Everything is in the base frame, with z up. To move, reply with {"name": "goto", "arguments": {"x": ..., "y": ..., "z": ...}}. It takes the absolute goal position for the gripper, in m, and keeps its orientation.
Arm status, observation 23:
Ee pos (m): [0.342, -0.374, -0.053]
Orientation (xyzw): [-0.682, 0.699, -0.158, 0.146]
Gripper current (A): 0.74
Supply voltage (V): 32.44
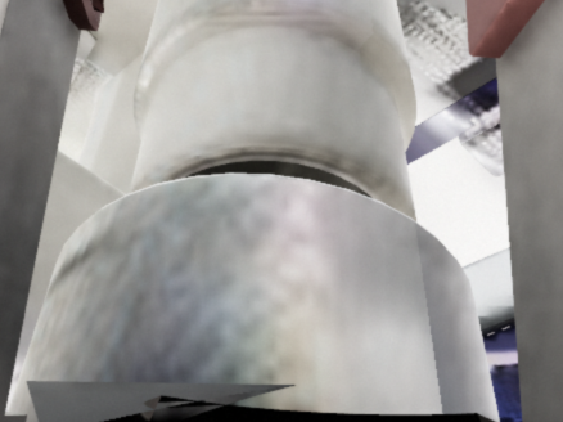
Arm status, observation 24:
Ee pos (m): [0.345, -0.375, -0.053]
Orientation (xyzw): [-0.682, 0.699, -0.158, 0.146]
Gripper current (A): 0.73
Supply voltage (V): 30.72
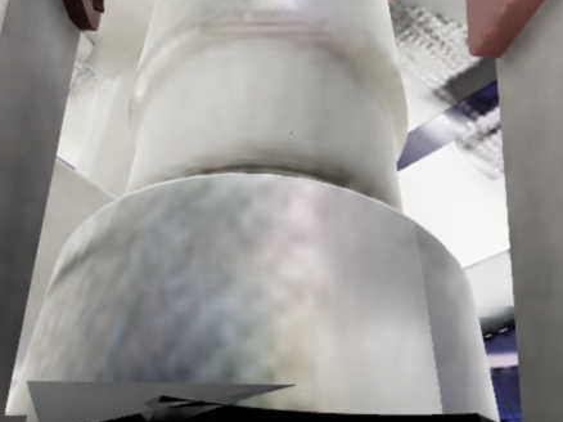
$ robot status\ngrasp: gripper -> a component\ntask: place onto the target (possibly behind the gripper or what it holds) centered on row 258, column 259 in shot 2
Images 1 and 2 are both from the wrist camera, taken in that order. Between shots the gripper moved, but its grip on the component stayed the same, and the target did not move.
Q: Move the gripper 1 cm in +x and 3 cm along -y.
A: {"name": "goto", "arguments": {"x": 0.355, "y": -0.405, "z": -0.053}}
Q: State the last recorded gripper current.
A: 0.73 A
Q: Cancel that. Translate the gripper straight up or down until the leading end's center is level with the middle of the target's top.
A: {"name": "goto", "arguments": {"x": 0.345, "y": -0.375, "z": -0.071}}
